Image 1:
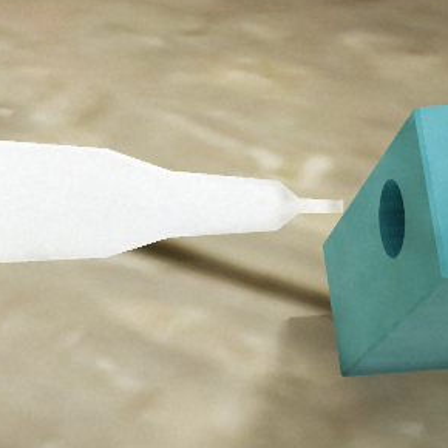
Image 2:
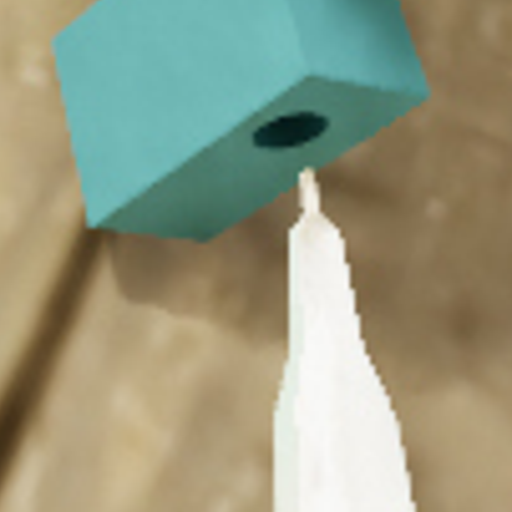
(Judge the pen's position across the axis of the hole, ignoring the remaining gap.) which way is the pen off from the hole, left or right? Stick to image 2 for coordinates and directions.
right
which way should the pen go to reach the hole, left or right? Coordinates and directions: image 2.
left
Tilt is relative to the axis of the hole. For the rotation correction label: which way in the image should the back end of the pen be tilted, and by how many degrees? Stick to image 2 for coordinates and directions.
Right, 9°
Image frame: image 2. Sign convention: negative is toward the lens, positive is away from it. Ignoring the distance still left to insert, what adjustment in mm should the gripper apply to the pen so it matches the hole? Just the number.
2.3
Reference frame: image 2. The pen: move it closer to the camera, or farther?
Farther
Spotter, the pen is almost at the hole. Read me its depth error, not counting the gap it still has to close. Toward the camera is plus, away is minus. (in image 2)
+2.3 mm
